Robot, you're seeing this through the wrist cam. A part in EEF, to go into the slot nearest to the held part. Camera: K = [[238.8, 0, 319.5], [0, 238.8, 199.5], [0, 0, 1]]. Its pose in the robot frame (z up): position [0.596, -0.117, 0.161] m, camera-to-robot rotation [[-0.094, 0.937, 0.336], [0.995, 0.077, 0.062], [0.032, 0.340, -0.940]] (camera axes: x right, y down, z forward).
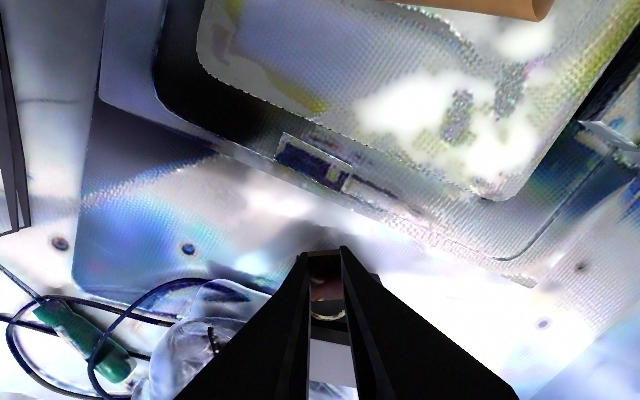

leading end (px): (329, 319)
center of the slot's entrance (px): (327, 323)
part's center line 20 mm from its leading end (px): (327, 294)
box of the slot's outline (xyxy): [303, 315, 350, 332]
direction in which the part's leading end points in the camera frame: [0.07, 0.88, 0.47]
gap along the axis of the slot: 0.3 cm
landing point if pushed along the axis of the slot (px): (327, 324)
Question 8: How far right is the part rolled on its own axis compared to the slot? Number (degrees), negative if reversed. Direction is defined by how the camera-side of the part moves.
1
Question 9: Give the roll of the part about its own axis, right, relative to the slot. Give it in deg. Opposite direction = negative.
1
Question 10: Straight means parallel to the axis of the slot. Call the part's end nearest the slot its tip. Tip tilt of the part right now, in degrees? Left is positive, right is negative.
-16°
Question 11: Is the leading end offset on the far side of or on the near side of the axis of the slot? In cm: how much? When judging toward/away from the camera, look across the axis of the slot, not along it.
0.0 cm
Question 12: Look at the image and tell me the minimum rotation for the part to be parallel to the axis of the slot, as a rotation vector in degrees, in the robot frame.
[-2, -8, -21]
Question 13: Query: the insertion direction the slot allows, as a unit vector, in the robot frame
[0.98, -0.20, 0.00]
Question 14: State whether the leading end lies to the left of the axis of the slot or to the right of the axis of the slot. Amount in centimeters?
0.0 cm
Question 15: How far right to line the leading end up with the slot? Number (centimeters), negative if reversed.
0.0
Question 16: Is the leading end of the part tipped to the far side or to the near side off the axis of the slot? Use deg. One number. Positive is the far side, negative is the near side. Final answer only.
15
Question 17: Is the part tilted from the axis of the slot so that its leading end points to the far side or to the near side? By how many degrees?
15° to the far side
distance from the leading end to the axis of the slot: 0.0 cm
